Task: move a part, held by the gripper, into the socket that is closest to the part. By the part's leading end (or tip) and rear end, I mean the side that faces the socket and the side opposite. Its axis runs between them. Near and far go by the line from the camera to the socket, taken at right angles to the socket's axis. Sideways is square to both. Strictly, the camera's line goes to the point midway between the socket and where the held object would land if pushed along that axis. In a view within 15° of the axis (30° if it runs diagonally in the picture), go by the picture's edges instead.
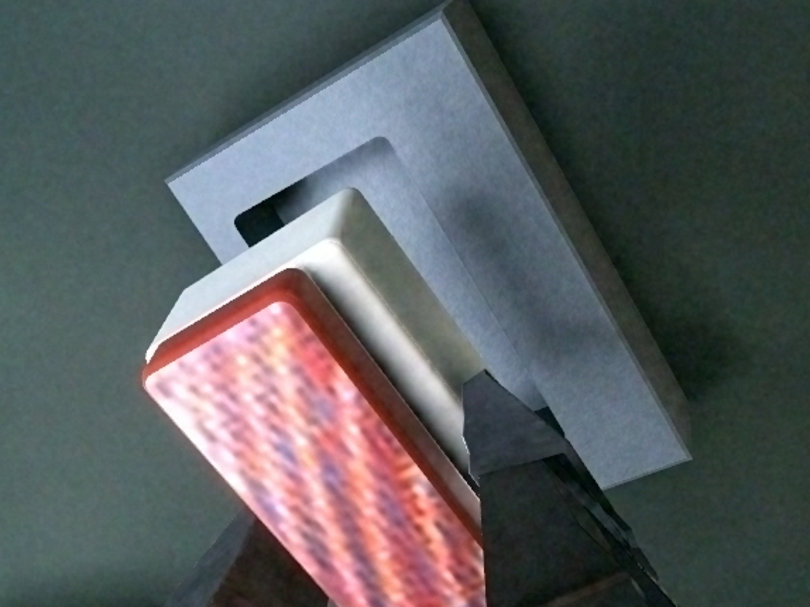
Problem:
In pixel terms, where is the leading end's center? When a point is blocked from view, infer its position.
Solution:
(394, 403)
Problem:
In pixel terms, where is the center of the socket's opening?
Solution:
(402, 331)
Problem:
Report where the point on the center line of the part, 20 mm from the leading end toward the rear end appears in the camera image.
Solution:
(381, 478)
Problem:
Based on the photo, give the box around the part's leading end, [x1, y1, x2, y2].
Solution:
[178, 178, 591, 581]
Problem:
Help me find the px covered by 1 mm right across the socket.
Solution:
5.0
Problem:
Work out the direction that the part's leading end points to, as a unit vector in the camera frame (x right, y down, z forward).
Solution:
[0.08, -0.49, 0.87]
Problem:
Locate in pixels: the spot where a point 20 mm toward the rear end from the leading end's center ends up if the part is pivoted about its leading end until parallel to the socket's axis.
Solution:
(363, 473)
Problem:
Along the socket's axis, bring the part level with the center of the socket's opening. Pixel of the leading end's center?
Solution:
(438, 301)
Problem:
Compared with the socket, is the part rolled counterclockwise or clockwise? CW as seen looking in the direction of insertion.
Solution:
Counterclockwise
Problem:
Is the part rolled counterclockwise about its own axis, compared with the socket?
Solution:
Yes
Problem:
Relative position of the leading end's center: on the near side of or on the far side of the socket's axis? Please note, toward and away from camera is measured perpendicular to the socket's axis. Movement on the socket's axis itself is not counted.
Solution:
Near side
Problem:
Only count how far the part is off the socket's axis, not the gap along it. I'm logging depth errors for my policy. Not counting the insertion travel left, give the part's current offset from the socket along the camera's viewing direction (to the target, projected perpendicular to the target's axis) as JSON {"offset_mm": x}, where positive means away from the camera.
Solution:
{"offset_mm": -9.5}
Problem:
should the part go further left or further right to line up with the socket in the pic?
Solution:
further left
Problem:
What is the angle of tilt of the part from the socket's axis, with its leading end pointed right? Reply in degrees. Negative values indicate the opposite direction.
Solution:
-8
